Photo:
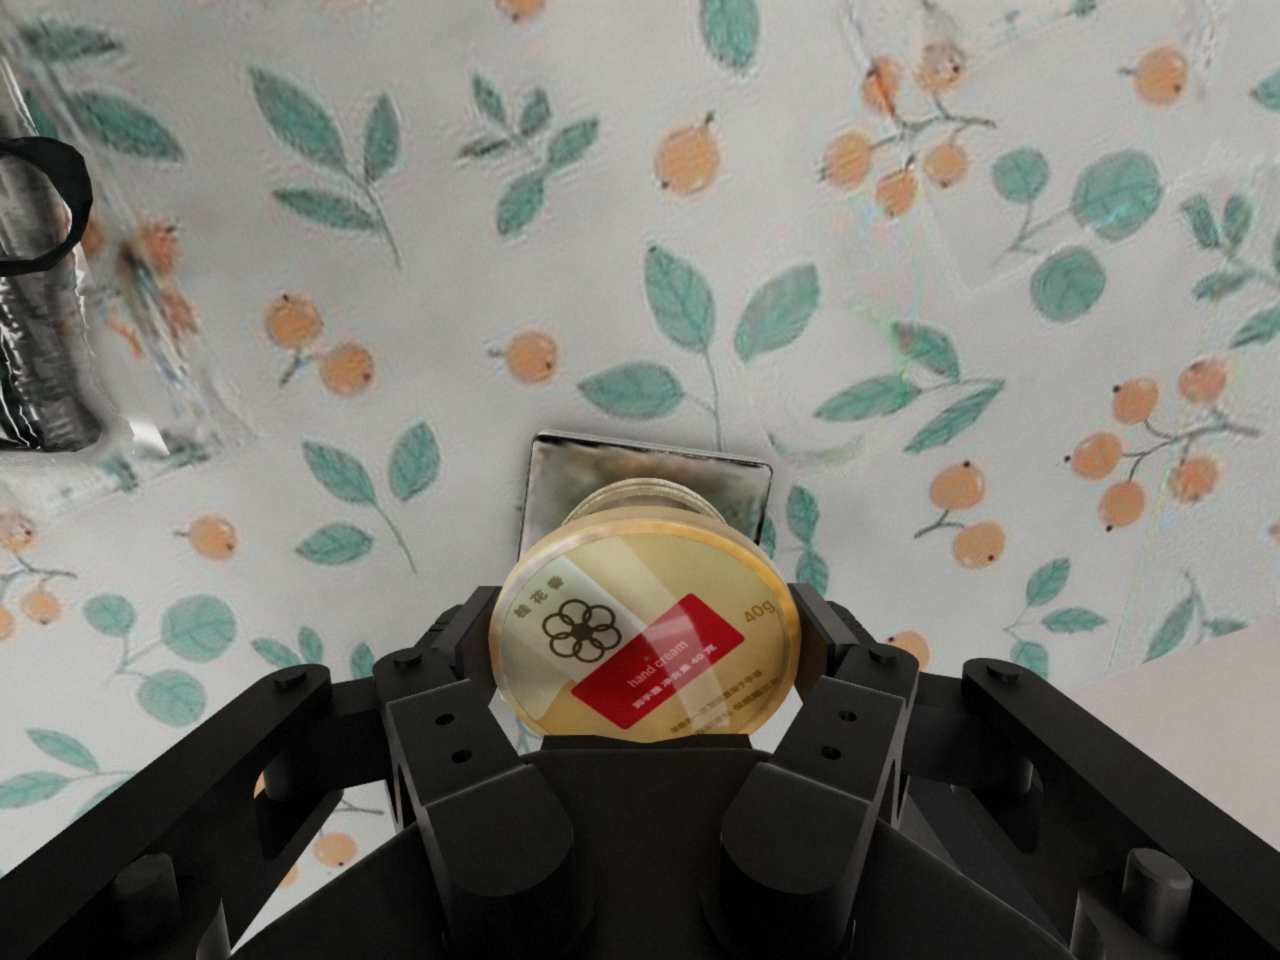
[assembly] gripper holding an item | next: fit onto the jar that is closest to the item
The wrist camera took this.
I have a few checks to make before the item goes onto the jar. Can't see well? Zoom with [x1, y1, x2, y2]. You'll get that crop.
[360, 250, 940, 830]
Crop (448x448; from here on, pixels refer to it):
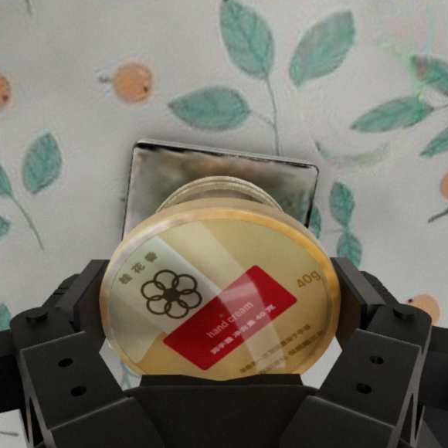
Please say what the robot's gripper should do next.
Swing the item's back end 14.6 deg to the near side, pivoting on its leading end. Move the item 0.7 mm right and 9.1 mm to the far side. Then push it straight on.
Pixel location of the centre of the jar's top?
(220, 258)
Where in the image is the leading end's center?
(220, 300)
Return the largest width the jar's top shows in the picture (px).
151
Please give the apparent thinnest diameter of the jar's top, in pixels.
143
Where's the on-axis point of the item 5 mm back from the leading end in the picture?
(220, 311)
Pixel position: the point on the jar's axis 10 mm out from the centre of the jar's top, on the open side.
(220, 265)
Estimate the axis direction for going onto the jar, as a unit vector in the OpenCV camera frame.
[-0.01, -0.16, 0.99]
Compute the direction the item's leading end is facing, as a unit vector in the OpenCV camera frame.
[0.00, -0.41, 0.91]
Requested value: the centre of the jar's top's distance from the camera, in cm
20.4 cm
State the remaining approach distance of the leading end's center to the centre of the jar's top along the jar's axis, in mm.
63.7 mm
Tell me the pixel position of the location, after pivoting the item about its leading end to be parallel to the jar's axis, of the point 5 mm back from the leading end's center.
(220, 307)
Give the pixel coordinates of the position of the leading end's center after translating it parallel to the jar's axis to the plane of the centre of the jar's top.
(218, 239)
